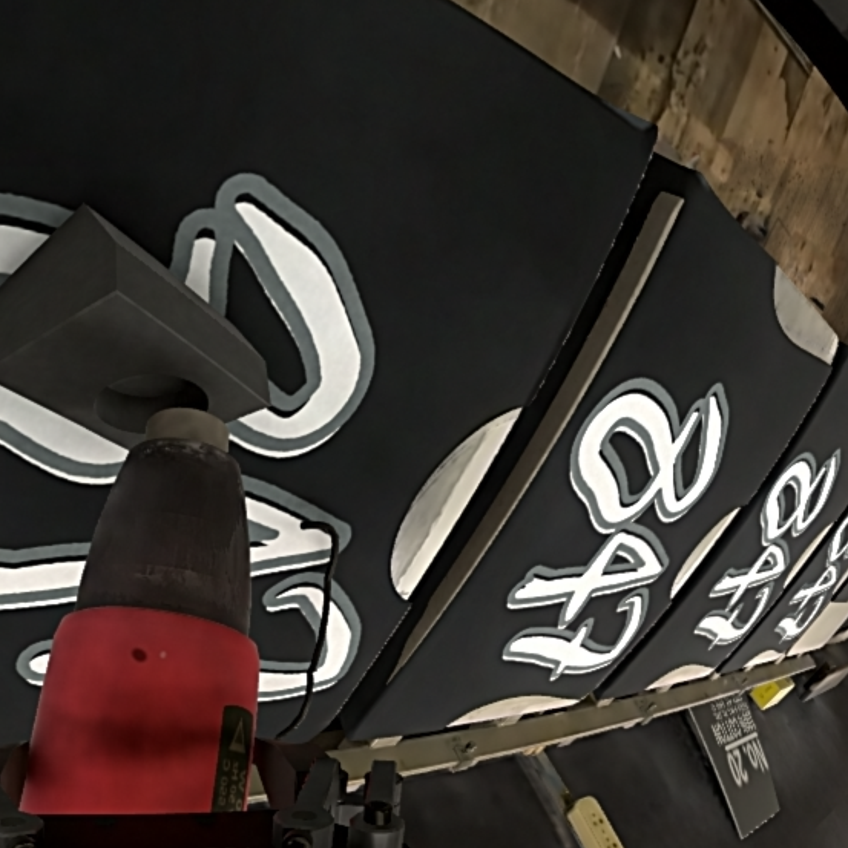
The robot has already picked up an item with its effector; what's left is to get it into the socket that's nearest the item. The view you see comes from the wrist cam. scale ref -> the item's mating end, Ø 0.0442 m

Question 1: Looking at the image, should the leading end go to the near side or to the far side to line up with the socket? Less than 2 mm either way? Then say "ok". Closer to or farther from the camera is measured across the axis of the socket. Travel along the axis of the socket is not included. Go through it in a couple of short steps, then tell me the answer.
Leading end at (188, 428), socket at (151, 406)
Gap along the axis ≈ 16.7 mm
Pushed straight in, it lands at (185, 392)
Its miss has a component of 11.9 px to the near side
Scale that way ≈ 1.32 px/mm
Offset = 11.9 / 1.32 = 9.0 mm
=> Far side
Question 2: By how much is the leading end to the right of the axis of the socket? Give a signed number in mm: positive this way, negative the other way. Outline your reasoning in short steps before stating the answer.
Leading end at (188, 428), socket at (151, 406)
Gap along the axis ≈ 16.7 mm
Pushed straight in, it lands at (185, 392)
Its miss has a component of 34.9 px right
Scale that way ≈ 2.5 px/mm
Offset = 34.9 / 2.5 = 14.0 mm
=> 14.0
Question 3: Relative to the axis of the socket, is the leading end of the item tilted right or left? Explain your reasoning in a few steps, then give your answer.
Leading end at (188, 428)
50 mm back along its center line: (171, 549)
If it were straight, that would be at (195, 551)
The difference has a component of 23.2 px left
At about 2.8 px/mm, that's 23.2 / 2.8 = 8.3 mm
Its rear end leans asin(8.3 / 50) = 10° that way, so its leading end points right
=> Right
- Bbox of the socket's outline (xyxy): [94, 374, 208, 433]
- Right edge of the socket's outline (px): (208, 403)
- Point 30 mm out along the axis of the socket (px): (154, 471)
